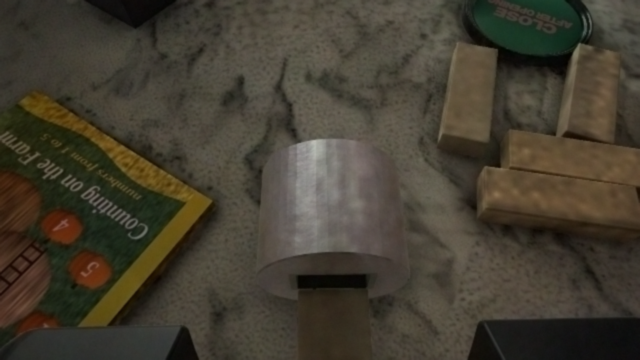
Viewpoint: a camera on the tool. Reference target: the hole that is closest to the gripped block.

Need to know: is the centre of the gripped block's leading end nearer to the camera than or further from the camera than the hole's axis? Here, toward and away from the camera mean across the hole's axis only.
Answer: further
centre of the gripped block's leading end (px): [333, 294]
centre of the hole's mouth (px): [332, 281]
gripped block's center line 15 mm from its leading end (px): [334, 336]
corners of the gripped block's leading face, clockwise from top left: [297, 289], [368, 287], [366, 299], [300, 300]
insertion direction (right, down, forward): [-0.01, -0.86, 0.51]
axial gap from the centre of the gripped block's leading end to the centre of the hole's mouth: 0.39 cm
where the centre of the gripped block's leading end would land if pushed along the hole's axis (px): [332, 284]
